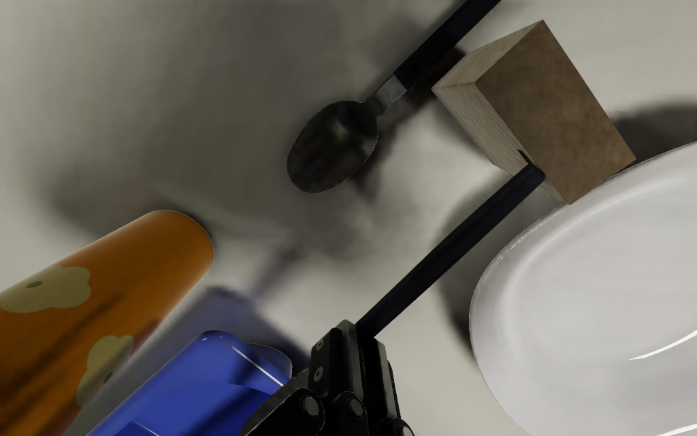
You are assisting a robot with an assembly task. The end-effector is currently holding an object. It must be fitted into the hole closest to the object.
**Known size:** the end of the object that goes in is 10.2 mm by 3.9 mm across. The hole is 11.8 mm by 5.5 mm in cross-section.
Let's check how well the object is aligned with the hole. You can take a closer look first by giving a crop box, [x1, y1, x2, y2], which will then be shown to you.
[410, 130, 580, 300]
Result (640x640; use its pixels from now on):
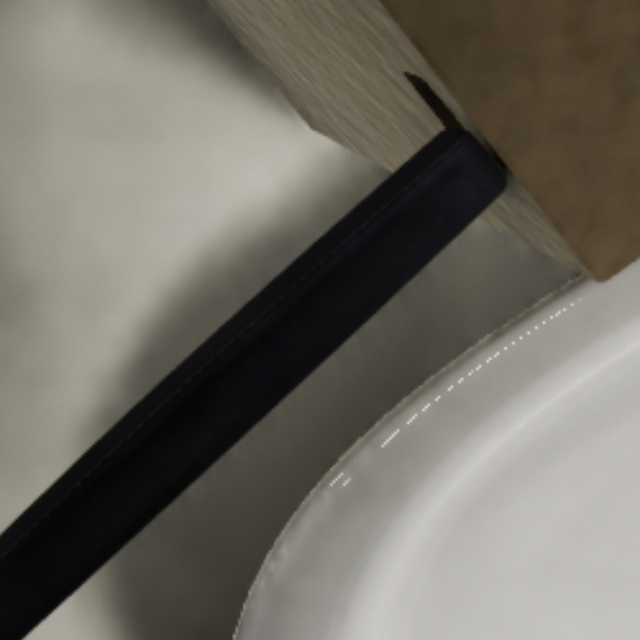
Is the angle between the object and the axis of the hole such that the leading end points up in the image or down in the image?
Up
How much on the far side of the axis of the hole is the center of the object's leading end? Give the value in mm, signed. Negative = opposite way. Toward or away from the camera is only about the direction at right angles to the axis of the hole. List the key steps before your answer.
Leading end at (486, 150), hole at (446, 117)
Gap along the axis ≈ 0.4 mm
Pushed straight in, it lands at (489, 148)
Its miss has a component of 8.8 px closer to the camera
Scale that way ≈ 2.46 px/mm
Offset = 8.8 / 2.46 = 3.6 mm
Answer: -3.6
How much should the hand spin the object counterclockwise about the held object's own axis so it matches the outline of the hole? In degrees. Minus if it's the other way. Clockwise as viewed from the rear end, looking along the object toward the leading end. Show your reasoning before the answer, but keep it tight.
Across its leading end, its midline runs from (463, 123) to (507, 176)
Matched to the hole, that would run from (456, 120) to (515, 180)
So it's rolled about 15° clockwise
Answer: +15
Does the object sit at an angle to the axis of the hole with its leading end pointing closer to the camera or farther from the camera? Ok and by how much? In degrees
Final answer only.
Closer, 1°
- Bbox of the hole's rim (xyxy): [403, 72, 486, 160]
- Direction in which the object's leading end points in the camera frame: [0.64, -0.71, -0.29]
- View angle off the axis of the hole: 78°
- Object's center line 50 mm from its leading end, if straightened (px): (78, 460)
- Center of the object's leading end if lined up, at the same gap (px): (443, 119)
